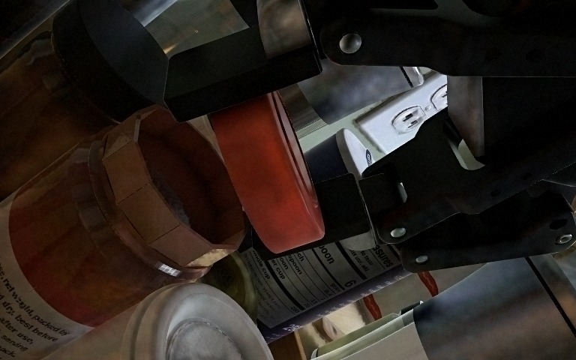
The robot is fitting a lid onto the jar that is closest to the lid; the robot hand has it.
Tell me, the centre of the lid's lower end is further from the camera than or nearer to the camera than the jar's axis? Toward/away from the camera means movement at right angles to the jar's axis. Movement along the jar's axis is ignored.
further

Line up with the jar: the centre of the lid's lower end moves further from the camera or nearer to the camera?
nearer

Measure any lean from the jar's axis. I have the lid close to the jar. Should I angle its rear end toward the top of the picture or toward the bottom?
Top

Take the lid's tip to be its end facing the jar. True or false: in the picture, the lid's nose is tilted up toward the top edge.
True

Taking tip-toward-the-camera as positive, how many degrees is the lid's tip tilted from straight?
9 degrees

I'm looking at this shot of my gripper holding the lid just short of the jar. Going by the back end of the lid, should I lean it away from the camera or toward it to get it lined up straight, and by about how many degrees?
Toward the camera, 9°
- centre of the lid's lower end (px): (246, 162)
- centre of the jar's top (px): (196, 175)
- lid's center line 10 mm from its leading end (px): (278, 150)
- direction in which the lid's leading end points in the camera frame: [-0.93, 0.34, 0.11]
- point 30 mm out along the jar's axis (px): (280, 121)
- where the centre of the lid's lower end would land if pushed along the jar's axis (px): (208, 186)
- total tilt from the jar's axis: 15°
